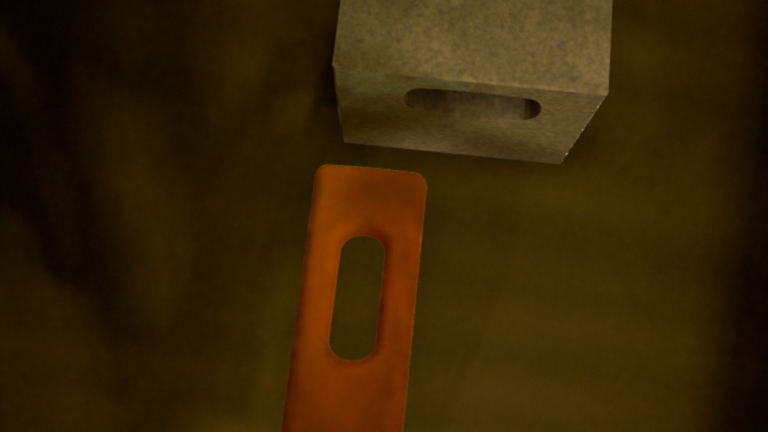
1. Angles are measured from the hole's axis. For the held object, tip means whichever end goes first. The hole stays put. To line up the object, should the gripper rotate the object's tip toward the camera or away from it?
Rotate the tip 16° toward the camera.
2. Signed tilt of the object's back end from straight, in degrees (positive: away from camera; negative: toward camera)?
-16°
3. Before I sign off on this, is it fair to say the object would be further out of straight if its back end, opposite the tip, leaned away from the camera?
No
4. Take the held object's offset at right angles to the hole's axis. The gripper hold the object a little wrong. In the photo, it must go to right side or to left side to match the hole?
Right side
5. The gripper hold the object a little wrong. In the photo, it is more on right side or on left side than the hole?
Left side
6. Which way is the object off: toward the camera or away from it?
Toward the camera, 0.9 mm.
